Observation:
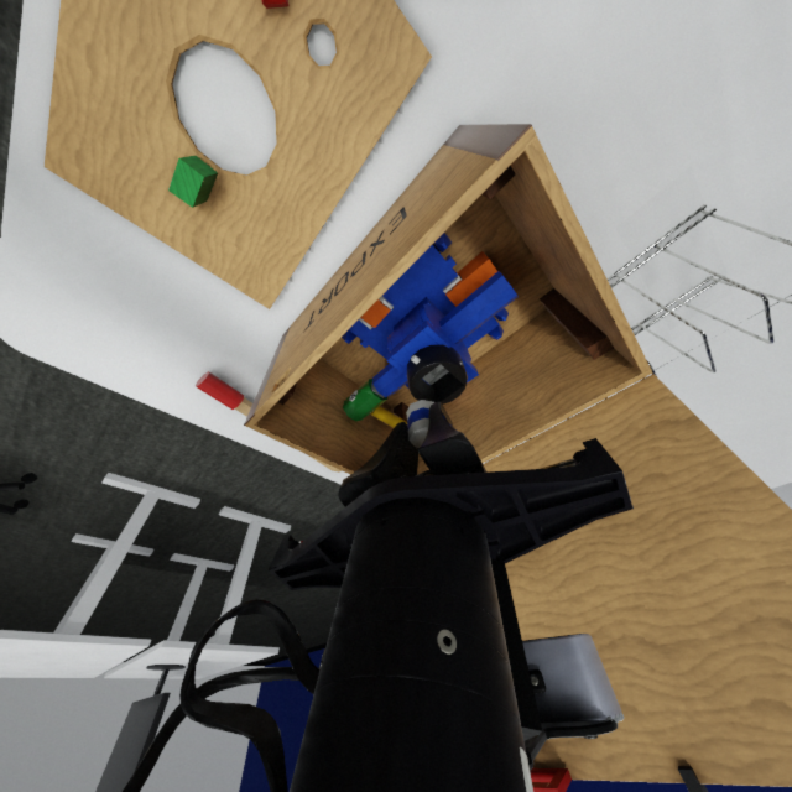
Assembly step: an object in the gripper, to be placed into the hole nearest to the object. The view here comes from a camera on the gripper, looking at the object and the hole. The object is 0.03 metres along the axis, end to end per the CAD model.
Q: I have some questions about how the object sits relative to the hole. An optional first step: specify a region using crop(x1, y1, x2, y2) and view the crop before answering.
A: crop(360, 330, 490, 460)
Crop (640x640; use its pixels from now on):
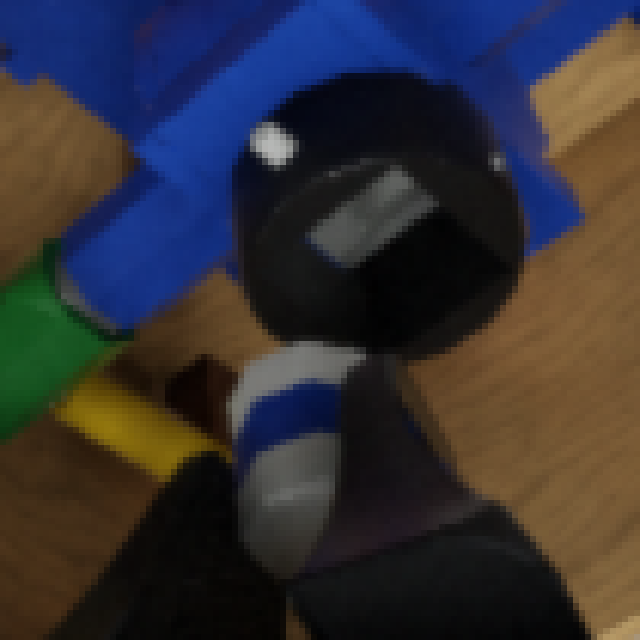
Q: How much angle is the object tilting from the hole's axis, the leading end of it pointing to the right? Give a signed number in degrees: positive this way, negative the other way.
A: +1
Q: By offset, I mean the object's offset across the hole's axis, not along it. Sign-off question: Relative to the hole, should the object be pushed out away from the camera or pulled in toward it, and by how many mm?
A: In toward the camera, 3.7 mm
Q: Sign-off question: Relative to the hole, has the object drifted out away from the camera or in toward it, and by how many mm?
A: Out away from the camera, 3.7 mm
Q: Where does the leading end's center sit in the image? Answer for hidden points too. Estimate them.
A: (305, 388)
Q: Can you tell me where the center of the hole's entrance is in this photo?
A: (386, 271)
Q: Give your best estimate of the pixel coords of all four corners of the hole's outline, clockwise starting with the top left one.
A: (256, 271), (396, 165), (514, 270), (378, 364)
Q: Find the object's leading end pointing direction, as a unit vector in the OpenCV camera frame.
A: [-0.03, -0.68, 0.74]
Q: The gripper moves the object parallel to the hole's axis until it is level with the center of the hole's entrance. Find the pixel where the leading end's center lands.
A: (292, 308)
